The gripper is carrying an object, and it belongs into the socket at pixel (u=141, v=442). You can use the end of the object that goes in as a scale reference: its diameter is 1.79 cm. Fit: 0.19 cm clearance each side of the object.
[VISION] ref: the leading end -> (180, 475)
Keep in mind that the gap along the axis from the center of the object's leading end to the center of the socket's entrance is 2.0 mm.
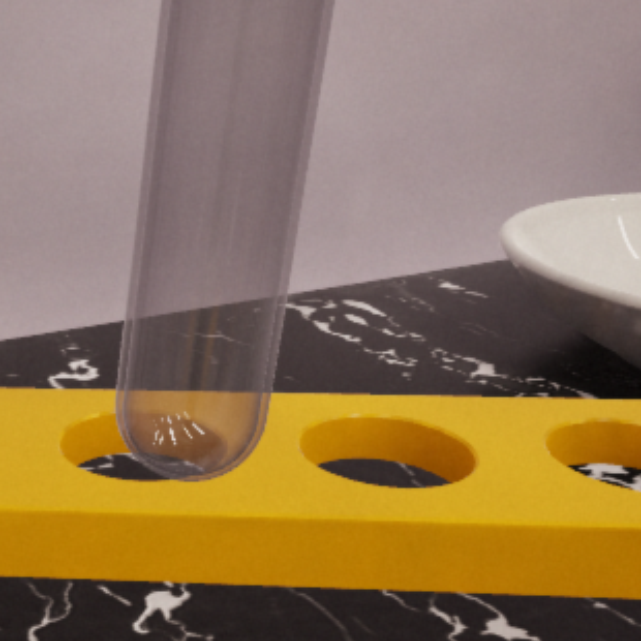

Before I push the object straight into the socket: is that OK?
Not yet. Swing the object's top 5° left and 5° to the near side, pivoting on its leading end. Move the object 0.005 m left and 0.013 m to the far side. Then guide it straight in.
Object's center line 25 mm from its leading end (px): (208, 274)
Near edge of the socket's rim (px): (139, 479)
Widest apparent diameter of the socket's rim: 165 px
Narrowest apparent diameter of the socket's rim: 70 px
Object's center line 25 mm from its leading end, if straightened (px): (190, 278)
